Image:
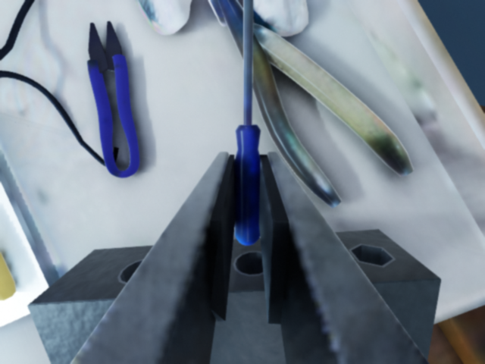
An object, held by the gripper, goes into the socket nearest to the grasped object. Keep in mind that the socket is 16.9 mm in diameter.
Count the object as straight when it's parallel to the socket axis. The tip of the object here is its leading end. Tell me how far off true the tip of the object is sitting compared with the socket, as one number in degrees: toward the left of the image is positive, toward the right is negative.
5°
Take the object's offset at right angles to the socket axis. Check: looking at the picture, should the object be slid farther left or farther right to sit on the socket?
Farther right
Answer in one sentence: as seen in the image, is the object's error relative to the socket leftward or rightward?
Its error is leftward.
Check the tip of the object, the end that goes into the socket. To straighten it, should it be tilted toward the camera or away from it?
Toward the camera
